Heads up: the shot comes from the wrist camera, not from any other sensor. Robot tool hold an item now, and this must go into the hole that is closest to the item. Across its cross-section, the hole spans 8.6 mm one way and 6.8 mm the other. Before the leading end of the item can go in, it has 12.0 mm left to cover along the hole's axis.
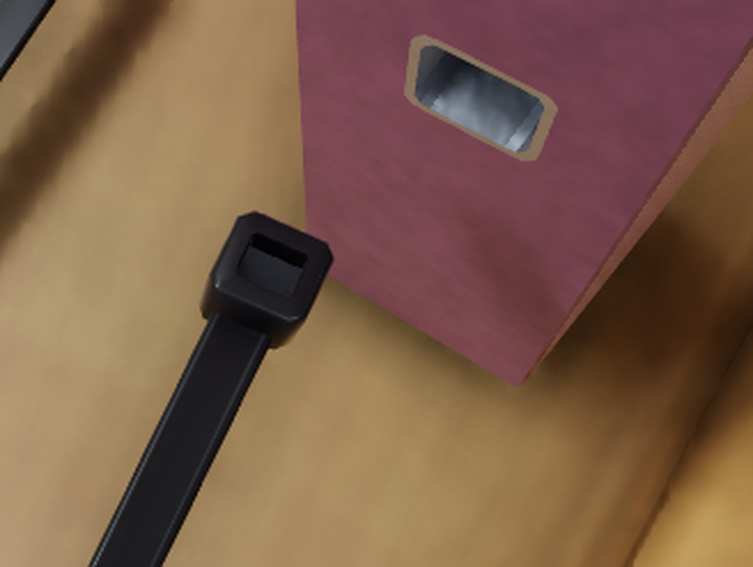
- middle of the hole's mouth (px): [475, 100]
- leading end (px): [286, 236]
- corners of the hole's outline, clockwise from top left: [422, 38], [547, 101], [525, 158], [413, 99]
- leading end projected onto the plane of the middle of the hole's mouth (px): [397, 82]
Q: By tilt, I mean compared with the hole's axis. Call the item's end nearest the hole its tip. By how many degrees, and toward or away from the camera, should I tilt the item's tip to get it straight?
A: 6 degrees, toward the camera.
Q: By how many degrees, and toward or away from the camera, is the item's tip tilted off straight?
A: 6 degrees, away from the camera.
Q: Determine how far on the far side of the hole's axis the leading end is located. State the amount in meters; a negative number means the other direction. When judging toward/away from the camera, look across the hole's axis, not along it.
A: 0.0036
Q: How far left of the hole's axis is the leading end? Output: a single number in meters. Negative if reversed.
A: 0.0048
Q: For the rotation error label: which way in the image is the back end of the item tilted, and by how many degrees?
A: Right, 8°
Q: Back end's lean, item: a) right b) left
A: a
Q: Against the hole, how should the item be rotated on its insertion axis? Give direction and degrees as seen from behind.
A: Anticlockwise 13°
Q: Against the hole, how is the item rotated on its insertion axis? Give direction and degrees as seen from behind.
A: Clockwise 13°
